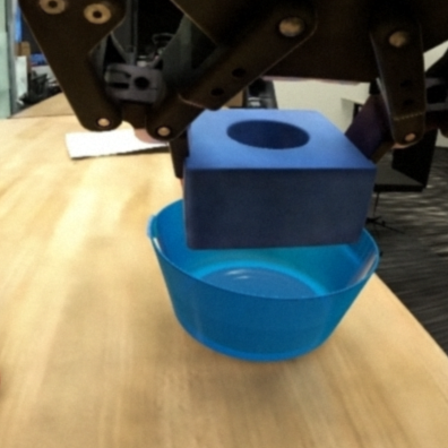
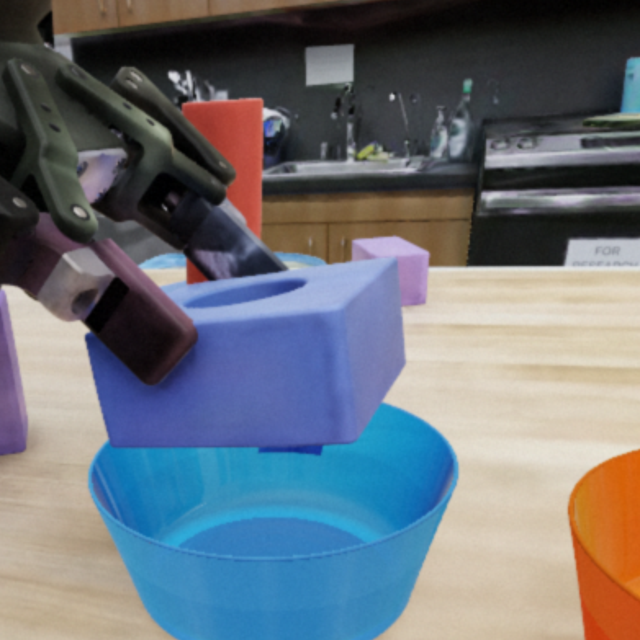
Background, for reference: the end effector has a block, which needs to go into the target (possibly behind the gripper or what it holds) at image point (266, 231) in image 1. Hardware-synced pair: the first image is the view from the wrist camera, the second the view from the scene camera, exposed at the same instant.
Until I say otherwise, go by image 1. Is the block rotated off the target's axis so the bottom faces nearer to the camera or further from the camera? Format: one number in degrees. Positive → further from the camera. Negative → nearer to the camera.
9

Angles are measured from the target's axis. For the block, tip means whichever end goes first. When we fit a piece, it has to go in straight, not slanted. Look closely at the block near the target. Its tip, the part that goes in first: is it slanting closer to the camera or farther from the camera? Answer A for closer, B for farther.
B

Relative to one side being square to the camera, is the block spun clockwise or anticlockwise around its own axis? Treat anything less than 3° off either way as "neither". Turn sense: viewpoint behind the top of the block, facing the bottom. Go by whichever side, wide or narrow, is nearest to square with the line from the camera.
Anticlockwise

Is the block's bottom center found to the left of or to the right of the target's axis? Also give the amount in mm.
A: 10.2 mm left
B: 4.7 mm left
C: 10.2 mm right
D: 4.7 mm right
B

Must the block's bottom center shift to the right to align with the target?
Yes

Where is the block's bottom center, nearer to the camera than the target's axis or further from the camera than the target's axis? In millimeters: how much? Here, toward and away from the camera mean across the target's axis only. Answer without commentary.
3.0 mm nearer

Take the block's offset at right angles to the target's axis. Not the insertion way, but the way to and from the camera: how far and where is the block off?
3.0 mm too close to the camera

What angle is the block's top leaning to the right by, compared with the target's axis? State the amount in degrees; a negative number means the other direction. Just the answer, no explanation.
0
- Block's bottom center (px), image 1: (260, 203)
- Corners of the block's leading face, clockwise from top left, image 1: (182, 170), (311, 169), (361, 246), (182, 253)
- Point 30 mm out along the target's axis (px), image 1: (273, 176)
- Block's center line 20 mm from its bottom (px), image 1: (264, 166)
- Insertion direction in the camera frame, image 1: [-0.02, 0.92, 0.38]
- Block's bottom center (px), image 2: (266, 406)
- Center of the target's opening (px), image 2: (267, 458)
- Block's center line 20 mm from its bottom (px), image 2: (256, 346)
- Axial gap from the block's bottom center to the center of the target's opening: 16.3 mm
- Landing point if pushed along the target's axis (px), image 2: (267, 451)
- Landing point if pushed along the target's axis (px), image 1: (257, 232)

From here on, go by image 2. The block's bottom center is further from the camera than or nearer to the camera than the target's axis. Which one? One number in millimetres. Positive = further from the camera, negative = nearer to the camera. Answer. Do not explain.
5.5

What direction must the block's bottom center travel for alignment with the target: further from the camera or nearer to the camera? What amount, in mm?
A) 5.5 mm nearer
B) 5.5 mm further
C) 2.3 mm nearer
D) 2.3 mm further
A
